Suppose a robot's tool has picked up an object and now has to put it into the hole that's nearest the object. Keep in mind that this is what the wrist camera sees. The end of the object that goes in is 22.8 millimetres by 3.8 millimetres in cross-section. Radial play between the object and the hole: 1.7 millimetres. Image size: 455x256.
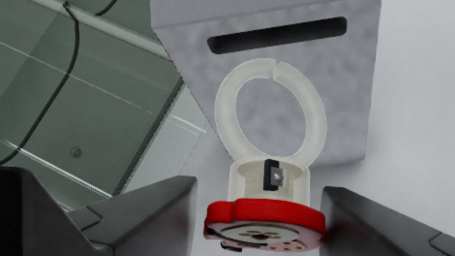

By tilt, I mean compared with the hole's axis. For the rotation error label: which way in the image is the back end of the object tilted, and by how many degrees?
Left, 9°
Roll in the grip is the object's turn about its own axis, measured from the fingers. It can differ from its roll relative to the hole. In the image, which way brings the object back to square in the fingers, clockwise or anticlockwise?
anticlockwise
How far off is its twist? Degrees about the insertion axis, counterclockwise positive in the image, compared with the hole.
-35
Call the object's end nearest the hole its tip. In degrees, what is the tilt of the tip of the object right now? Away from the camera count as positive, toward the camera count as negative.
+2°
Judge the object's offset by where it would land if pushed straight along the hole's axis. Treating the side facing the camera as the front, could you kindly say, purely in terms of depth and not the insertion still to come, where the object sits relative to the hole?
Behind it
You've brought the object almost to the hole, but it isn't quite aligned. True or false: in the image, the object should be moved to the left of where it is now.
False
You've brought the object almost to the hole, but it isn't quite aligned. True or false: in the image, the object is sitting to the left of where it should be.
True
